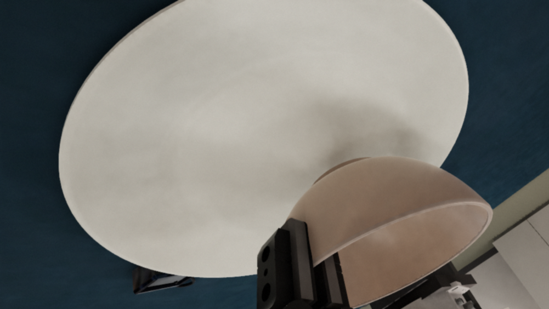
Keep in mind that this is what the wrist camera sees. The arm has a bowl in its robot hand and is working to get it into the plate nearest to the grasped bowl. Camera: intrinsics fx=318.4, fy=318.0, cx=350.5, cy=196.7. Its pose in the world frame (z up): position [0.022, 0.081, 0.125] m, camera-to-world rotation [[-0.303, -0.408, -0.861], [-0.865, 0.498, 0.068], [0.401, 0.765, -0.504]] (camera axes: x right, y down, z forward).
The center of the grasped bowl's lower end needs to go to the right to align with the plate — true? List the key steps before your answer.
Leading end at (349, 187), plate at (305, 182)
Gap along the axis ≈ 3.9 mm
Pushed straight in, it lands at (346, 183)
Its miss has a component of 36.8 px to the right
Scale that way ≈ 1.69 px/mm
Offset = 36.8 / 1.69 = 21.8 mm
=> No

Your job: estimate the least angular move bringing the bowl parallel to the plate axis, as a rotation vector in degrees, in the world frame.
[2, 1, 0]

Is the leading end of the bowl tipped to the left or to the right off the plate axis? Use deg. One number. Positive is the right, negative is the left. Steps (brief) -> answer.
Leading end at (349, 187)
50 mm back along its center line: (383, 259)
If it were straight, that would be at (386, 257)
The difference has a component of 3.0 px to the left
At about 1.86 px/mm, that's 3.0 / 1.86 = 1.6 mm
Its back end leans asin(1.6 / 50) = 2° that way, so its leading end points to the right
=> 2

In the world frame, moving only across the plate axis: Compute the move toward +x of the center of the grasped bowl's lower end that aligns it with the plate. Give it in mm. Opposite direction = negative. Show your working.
Move to the right ≈ -21.8 mm, along [-0.13, -0.99, 0.00]
Move further from the camera ≈ -18.8 mm, along [-0.99, 0.13, 0.00]
x: -21.8 × -0.13 + -18.8 × -0.99 = 21.4 mm
=> 21.4

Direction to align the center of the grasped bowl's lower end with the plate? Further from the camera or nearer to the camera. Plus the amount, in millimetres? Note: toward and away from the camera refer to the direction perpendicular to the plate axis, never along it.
Nearer, 18.8 mm

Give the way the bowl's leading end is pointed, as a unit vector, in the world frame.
[0.02, -0.03, -1.00]

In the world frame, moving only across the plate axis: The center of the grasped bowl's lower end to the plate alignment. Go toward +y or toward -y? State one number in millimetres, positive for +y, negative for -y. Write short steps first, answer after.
Move to the right ≈ -21.8 mm, along [-0.13, -0.99, 0.00]
Move further from the camera ≈ -18.8 mm, along [-0.99, 0.13, 0.00]
y: -21.8 × -0.99 + -18.8 × 0.13 = 19.1 mm
=> 19.1

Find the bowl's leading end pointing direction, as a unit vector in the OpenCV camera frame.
[-0.38, -0.79, 0.49]

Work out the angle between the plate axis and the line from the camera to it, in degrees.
54°

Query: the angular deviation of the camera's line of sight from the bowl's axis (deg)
59°

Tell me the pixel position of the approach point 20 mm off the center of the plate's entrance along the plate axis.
(317, 210)
